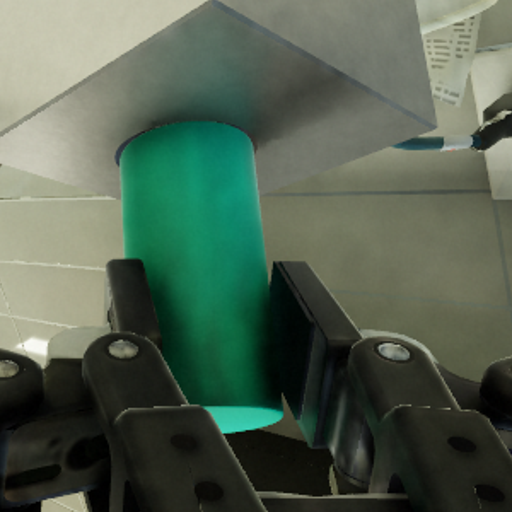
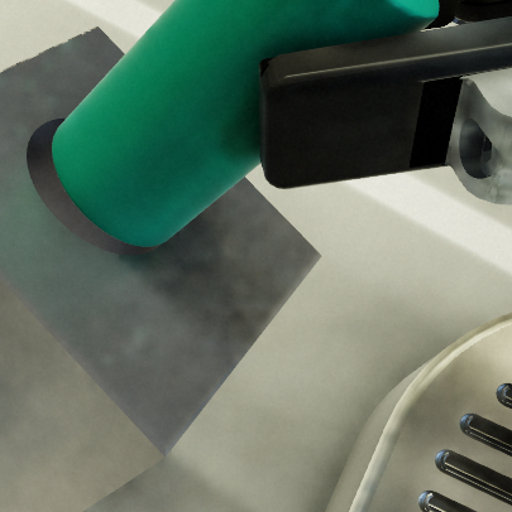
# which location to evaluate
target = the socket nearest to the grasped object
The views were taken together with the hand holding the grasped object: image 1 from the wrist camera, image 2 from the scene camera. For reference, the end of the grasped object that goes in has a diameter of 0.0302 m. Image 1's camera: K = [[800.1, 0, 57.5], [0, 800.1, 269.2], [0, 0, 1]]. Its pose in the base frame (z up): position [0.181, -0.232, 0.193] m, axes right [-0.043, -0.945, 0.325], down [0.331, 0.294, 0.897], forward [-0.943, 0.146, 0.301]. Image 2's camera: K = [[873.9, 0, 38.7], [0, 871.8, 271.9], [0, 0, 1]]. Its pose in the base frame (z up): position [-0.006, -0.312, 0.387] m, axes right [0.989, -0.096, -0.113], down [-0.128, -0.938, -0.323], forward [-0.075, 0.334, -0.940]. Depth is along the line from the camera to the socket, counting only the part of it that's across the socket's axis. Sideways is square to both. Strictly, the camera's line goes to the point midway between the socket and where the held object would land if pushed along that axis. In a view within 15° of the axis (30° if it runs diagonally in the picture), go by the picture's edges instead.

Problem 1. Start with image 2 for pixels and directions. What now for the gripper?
Swing the grasped object's back end 4° left and 3° closer to the camera, pivoting on its leading end. Shift the grasped object 2 mm left and 2 mm closer to the camera. Then push it straight in.
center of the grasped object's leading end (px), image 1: [185, 154]
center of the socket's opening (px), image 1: [185, 153]
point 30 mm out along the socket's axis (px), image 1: [194, 277]
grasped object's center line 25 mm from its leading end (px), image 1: [194, 255]
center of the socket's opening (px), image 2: [101, 183]
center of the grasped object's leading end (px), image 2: [114, 182]
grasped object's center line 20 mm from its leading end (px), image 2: [182, 117]
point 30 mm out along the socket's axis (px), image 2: [195, 76]
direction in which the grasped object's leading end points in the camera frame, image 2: [-0.55, 0.51, 0.67]
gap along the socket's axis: 1 mm
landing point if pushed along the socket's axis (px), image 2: [111, 186]
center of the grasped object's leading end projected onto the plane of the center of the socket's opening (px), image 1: [184, 149]
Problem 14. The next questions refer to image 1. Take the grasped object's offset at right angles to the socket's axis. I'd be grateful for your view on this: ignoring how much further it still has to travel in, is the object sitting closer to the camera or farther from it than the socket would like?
closer
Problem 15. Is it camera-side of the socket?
Yes.
